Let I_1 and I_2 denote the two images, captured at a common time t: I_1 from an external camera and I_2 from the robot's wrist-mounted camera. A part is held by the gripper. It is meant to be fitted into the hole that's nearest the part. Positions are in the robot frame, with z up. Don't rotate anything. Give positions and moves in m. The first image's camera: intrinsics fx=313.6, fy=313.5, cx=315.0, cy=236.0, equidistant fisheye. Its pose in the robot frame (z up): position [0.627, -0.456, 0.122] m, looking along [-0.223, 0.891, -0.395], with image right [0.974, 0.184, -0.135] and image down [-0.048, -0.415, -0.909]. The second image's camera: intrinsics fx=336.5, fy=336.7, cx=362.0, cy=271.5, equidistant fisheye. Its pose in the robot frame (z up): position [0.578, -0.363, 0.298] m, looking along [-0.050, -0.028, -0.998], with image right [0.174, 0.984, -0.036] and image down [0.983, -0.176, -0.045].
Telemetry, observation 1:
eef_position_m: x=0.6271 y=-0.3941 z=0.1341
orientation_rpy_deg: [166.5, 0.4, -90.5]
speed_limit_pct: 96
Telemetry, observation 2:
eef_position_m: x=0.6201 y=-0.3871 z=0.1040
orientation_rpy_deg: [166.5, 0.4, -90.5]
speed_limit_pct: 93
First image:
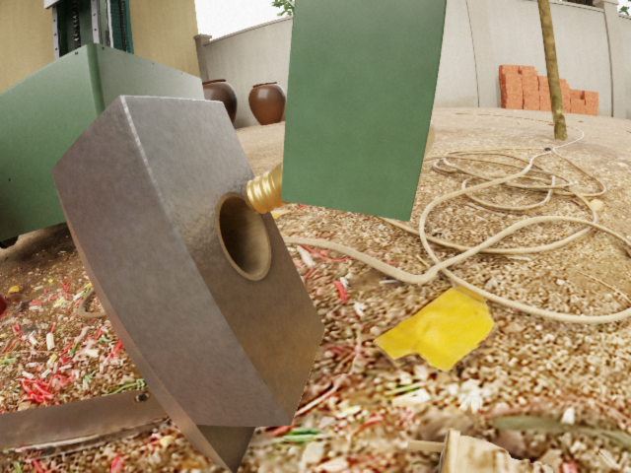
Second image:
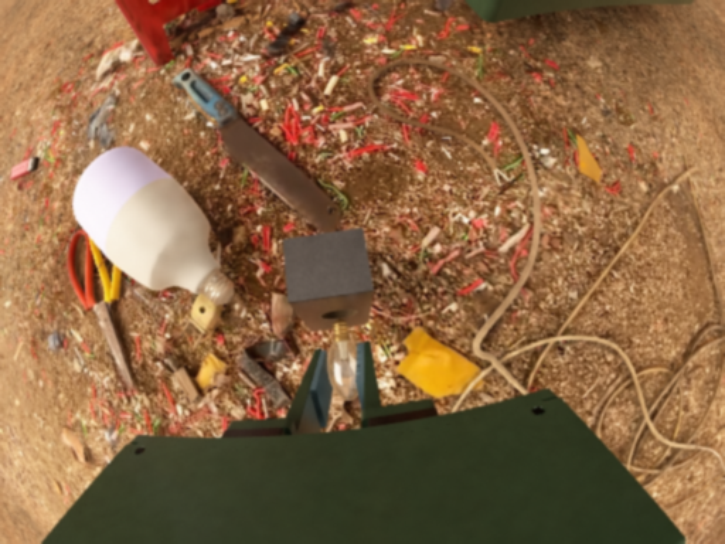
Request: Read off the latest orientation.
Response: [166.5, 0.4, -90.5]
